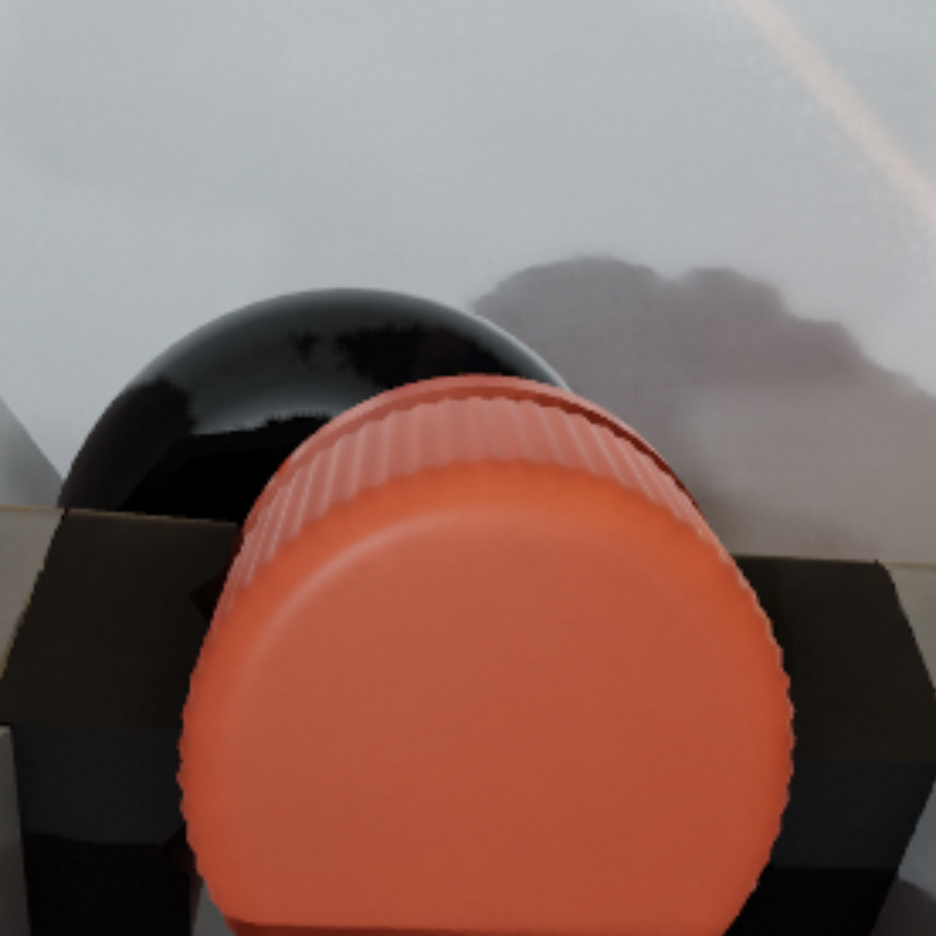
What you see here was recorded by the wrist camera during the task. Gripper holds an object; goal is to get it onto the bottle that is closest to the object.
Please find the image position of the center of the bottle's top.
[267, 608]
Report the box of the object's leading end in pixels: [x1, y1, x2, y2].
[223, 374, 715, 851]
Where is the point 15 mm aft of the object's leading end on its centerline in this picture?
[488, 718]
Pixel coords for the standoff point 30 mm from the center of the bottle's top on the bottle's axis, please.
[160, 660]
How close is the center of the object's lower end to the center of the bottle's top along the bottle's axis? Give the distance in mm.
Hard to tell when looking along the axis: roughly 0 to 9 mm. A side view would help.
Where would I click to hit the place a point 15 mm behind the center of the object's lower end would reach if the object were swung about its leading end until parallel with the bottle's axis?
[473, 640]
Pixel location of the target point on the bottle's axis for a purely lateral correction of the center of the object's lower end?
[254, 614]
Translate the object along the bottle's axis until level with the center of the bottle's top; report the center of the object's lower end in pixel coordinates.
[474, 610]
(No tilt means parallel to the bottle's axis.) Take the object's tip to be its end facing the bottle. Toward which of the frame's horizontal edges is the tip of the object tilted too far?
Toward the top edge
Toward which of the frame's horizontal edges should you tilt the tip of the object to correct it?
Toward the bottom edge
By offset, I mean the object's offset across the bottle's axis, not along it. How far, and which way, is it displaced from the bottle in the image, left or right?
13.4 mm right
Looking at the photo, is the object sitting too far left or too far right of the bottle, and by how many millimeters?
Too far right, 13.4 mm
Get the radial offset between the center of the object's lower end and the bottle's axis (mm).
13.4
